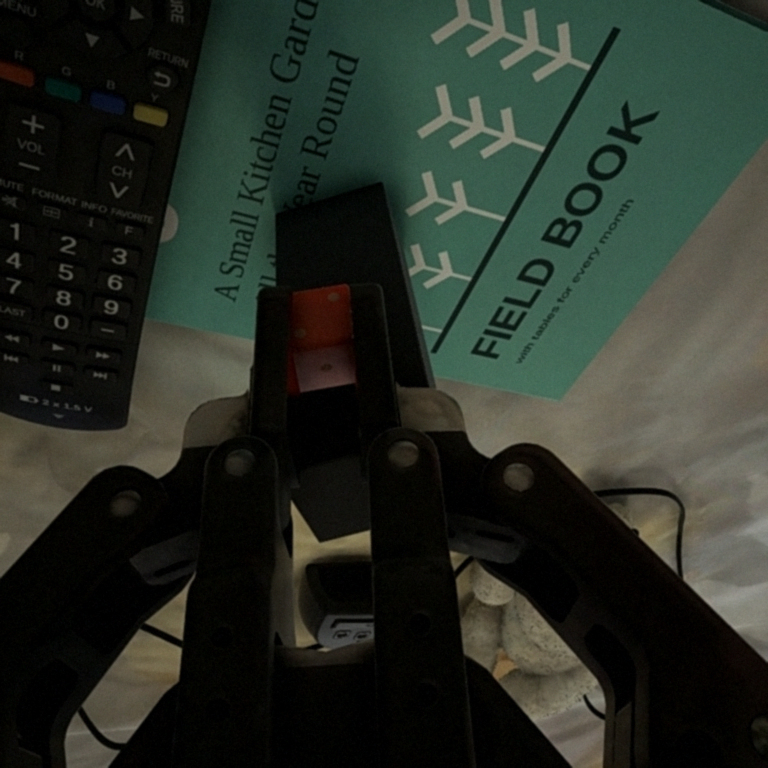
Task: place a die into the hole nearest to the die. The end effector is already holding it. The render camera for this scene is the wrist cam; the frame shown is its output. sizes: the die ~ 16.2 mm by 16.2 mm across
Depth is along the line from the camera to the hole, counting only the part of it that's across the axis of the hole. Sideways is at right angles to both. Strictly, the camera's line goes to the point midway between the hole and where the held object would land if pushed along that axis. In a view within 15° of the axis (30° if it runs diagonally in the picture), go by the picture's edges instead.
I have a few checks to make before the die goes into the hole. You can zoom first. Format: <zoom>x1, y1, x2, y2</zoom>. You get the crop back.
<zoom>260, 280, 450, 470</zoom>
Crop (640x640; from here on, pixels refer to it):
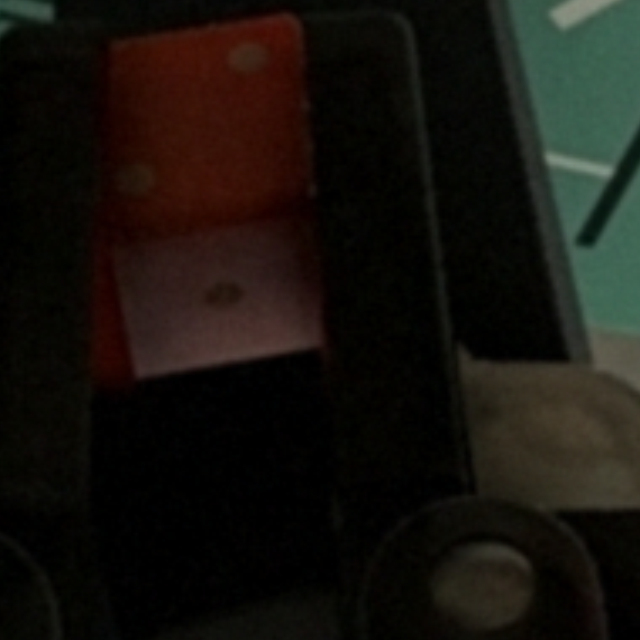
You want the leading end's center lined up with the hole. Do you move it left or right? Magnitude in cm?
0.03 cm right
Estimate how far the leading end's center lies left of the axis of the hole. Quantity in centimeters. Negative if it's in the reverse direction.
0.03
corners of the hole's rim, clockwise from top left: x=138, y=320, x=380, y=251, x=409, y=438, x=145, y=510
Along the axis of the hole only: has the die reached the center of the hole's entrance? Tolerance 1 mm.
no
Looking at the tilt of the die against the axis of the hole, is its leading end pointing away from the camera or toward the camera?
away
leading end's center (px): x=214, y=276
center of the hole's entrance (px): x=267, y=376
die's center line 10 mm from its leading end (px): x=201, y=181
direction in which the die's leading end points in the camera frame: [0.01, 0.58, 0.81]
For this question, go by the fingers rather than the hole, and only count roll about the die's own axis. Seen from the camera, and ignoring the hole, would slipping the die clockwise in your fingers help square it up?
Yes
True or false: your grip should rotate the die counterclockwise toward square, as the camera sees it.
False
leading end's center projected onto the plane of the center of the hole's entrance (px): x=262, y=376
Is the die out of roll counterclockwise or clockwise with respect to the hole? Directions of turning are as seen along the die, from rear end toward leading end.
counterclockwise
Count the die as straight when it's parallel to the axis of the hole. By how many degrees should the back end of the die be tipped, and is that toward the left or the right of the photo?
11°, toward the left.
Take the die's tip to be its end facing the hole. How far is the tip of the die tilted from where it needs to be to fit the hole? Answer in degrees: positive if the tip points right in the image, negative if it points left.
-11°
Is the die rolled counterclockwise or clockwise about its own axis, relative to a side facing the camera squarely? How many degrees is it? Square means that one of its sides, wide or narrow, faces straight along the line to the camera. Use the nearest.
3° counterclockwise
